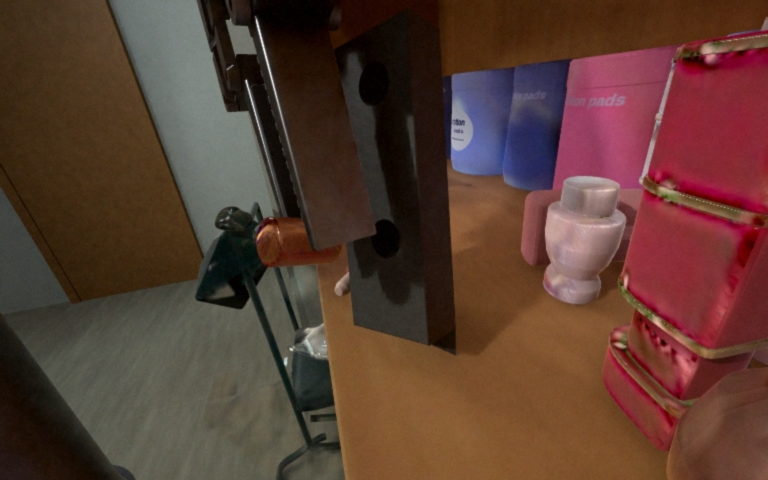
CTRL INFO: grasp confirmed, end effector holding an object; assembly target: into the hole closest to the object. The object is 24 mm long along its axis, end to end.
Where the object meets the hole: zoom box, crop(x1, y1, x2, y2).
crop(260, 120, 490, 350)
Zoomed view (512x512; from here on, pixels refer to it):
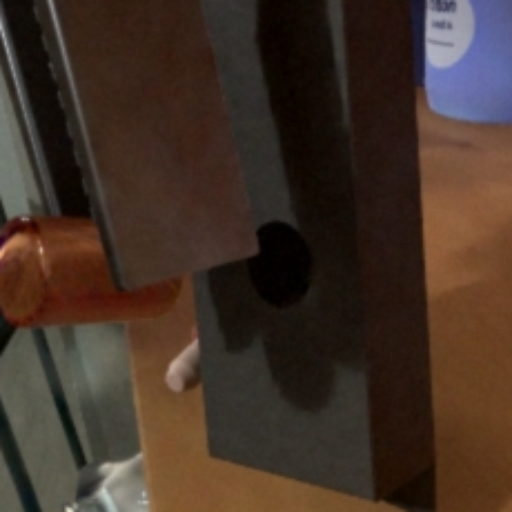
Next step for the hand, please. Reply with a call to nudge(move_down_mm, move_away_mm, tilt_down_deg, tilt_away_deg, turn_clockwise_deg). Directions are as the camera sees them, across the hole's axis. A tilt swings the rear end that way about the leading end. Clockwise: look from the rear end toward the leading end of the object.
nudge(3.1, -3.4, 8, 0, 0)
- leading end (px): (156, 270)
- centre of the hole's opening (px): (278, 265)
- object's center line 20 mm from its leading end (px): (44, 271)
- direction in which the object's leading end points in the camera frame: [0.67, 0.00, 0.74]
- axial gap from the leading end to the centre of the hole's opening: 26.0 mm
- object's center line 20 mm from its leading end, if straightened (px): (47, 290)
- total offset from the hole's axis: 4.6 mm
